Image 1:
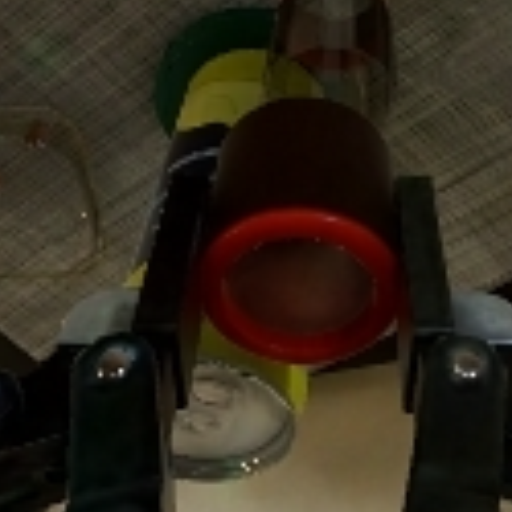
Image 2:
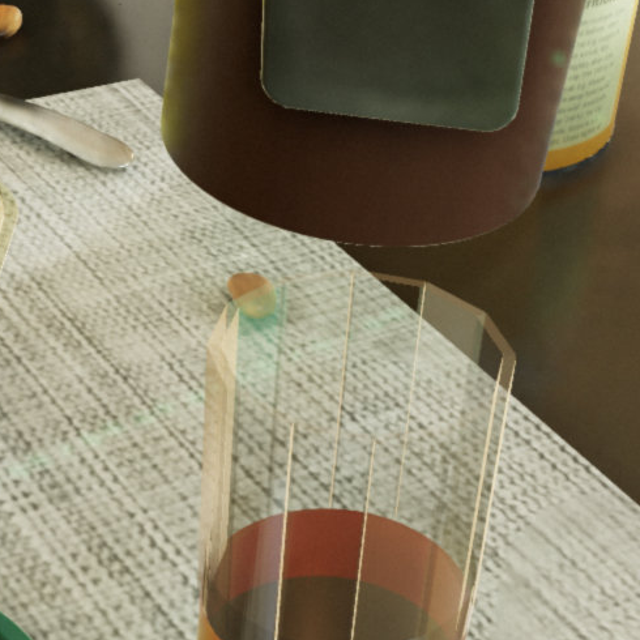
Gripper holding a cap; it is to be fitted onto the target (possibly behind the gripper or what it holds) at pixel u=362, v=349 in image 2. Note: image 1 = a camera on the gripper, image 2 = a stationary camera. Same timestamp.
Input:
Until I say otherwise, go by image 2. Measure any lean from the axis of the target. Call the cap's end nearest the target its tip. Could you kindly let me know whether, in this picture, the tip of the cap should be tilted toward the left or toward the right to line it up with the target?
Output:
The tip should be tilted toward the right.
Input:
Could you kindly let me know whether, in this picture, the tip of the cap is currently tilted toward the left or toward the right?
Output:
The tip is tilted toward the left.
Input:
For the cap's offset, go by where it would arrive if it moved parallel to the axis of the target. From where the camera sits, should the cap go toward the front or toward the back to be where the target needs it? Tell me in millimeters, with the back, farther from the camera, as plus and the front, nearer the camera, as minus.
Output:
-4 mm
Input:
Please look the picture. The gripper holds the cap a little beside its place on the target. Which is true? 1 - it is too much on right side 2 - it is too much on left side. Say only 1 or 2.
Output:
2
